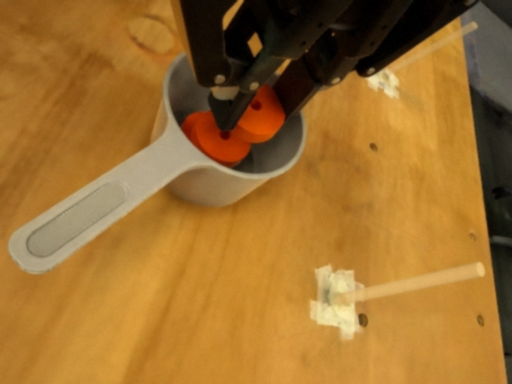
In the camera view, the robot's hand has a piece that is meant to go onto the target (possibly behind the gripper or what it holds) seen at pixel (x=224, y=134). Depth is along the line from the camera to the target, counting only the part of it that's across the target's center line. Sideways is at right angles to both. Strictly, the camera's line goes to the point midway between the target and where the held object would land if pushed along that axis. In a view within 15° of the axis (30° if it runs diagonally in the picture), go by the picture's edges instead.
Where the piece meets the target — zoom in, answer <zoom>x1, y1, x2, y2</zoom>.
<zoom>140, 60, 290, 210</zoom>
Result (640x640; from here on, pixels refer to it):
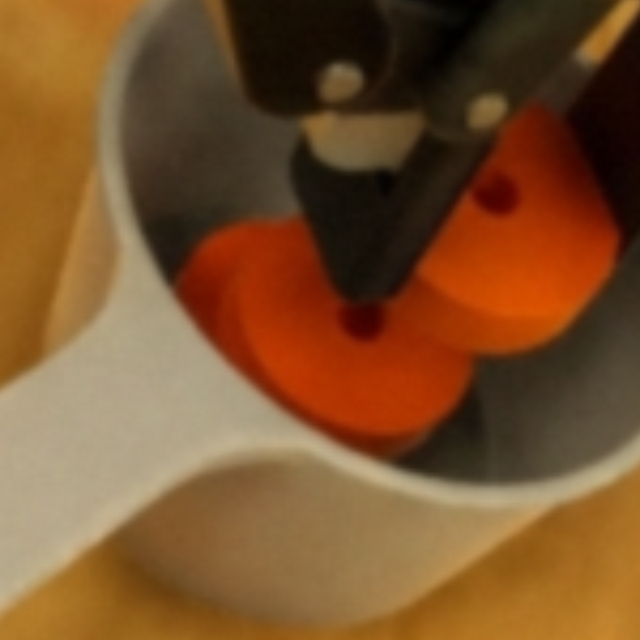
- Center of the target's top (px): [361, 319]
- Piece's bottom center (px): [465, 234]
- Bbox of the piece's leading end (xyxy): [335, 121, 587, 353]
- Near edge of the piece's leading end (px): [400, 321]
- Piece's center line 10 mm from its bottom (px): [494, 191]
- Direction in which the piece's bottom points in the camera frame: [-0.39, 0.38, 0.84]
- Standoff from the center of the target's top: 22.0 mm
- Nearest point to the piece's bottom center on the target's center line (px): [424, 233]
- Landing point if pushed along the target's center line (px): [399, 319]
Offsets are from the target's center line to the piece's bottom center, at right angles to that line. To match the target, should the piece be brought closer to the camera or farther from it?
Closer
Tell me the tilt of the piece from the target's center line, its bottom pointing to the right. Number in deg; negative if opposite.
+2.8
